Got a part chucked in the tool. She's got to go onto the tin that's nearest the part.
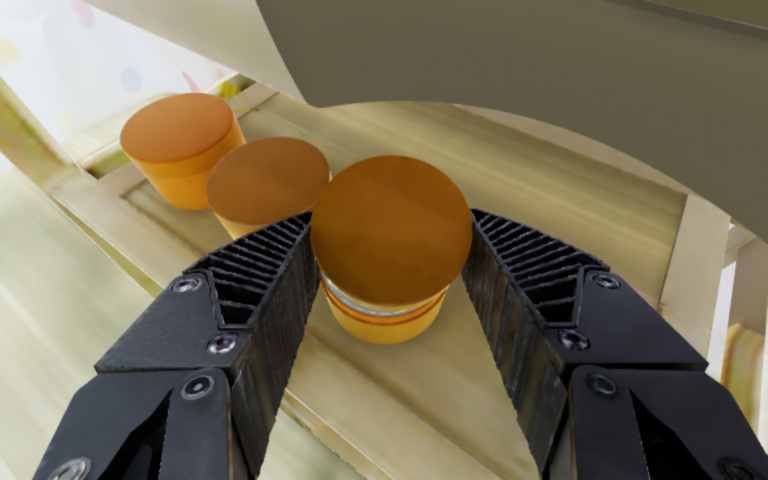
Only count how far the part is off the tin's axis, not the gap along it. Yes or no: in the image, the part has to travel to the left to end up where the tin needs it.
Yes
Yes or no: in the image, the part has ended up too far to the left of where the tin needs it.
No
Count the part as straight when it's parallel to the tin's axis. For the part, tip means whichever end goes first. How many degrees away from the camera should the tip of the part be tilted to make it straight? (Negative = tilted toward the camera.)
-15°
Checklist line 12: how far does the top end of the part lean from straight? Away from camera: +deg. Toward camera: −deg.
-15°
